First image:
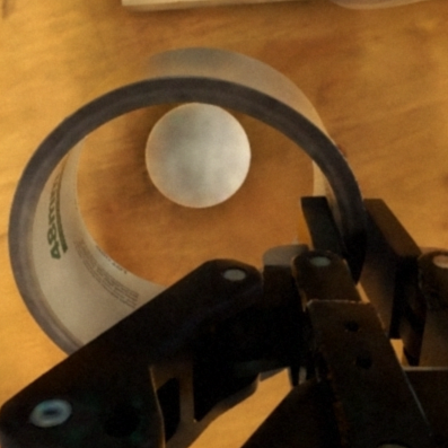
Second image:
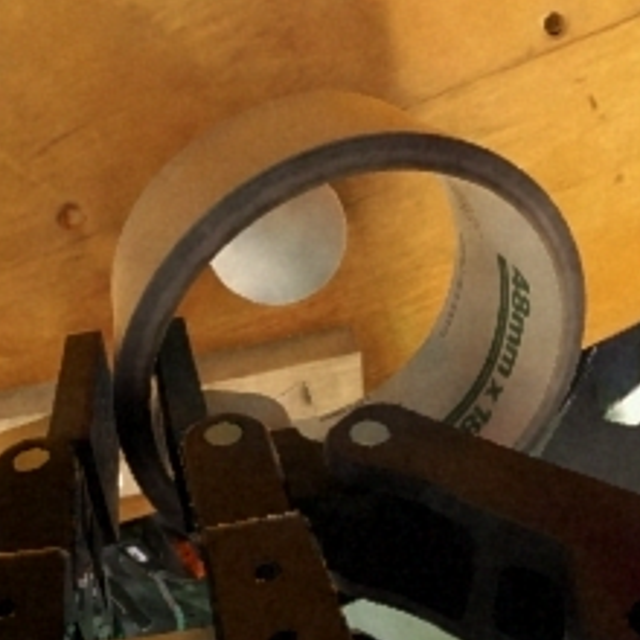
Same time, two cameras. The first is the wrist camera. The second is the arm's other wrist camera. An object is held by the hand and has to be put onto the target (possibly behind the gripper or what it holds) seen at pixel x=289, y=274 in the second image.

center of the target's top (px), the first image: (198, 159)
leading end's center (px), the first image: (193, 184)
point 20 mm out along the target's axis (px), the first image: (199, 163)
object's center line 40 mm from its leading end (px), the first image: (184, 236)
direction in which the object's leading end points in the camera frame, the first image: [0.01, -0.35, 0.94]
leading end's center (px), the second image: (308, 283)
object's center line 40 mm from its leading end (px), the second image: (364, 366)
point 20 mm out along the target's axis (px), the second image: (305, 324)
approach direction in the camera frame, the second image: [-0.10, -0.52, 0.85]
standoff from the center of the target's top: 13.9 mm
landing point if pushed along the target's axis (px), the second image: (296, 250)
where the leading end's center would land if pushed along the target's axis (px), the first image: (193, 179)
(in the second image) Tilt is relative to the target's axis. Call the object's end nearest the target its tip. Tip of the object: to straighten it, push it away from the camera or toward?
Toward
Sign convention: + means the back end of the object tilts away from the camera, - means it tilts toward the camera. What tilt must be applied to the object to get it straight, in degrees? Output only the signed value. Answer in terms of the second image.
+13
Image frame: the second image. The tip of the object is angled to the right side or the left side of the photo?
It is angled to the left side.
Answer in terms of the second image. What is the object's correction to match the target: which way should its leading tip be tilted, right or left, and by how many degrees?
Right, 7 degrees
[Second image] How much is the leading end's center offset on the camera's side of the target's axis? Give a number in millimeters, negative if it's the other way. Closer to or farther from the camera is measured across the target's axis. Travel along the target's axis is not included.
6.6
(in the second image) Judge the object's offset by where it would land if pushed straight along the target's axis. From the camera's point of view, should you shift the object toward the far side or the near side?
The far side
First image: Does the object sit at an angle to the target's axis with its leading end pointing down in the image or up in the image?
up
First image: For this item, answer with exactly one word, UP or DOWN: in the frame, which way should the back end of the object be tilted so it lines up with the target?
UP
